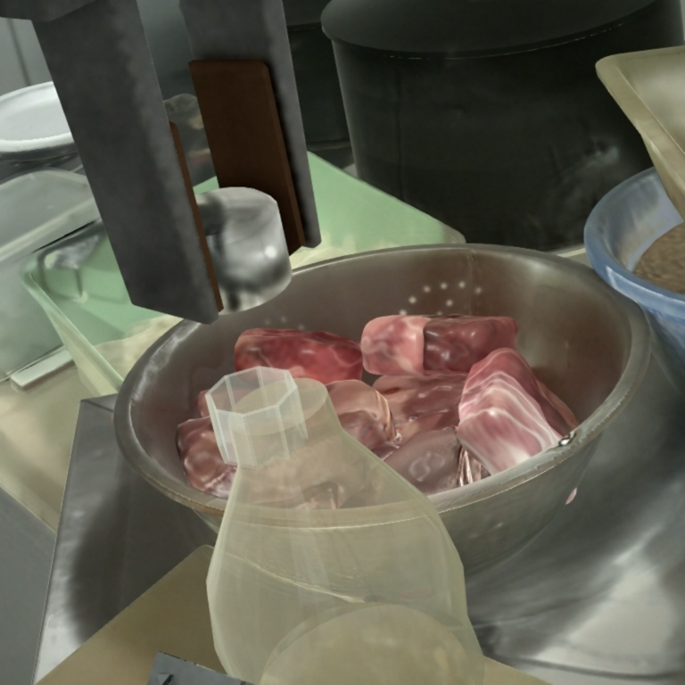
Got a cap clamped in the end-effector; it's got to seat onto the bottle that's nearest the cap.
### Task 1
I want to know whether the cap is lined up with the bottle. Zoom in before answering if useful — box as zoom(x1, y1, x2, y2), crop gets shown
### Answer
zoom(80, 130, 400, 450)
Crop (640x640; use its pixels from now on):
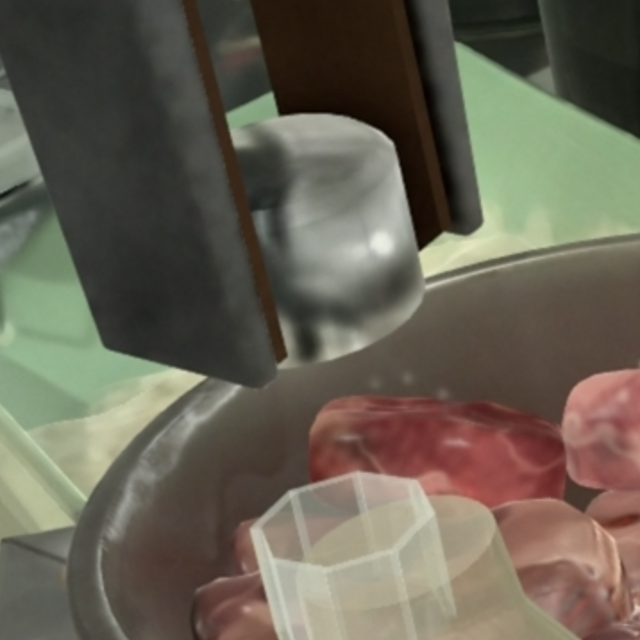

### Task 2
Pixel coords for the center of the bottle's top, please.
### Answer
[340, 520]

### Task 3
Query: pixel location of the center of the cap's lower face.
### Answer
[306, 307]

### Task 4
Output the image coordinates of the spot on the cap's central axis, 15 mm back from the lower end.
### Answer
[279, 199]

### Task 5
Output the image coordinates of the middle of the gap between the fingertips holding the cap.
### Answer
[295, 281]

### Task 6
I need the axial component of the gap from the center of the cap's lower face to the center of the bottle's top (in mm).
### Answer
33

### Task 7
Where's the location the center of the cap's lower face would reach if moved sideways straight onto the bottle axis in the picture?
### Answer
[288, 300]

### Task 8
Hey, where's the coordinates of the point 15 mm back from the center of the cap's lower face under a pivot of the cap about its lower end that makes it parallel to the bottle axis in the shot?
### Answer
[280, 198]

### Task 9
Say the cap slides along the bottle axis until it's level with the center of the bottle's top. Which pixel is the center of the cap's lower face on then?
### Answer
[357, 528]

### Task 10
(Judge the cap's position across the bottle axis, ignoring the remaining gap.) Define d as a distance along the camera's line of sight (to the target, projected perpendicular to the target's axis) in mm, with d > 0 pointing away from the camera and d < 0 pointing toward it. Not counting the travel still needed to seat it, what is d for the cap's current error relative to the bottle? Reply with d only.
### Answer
-3

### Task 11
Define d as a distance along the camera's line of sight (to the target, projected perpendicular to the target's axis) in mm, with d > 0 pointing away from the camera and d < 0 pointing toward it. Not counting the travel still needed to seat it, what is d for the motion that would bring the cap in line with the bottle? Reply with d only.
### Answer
3

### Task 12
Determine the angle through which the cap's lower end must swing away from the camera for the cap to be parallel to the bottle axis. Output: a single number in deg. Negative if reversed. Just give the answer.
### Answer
-1
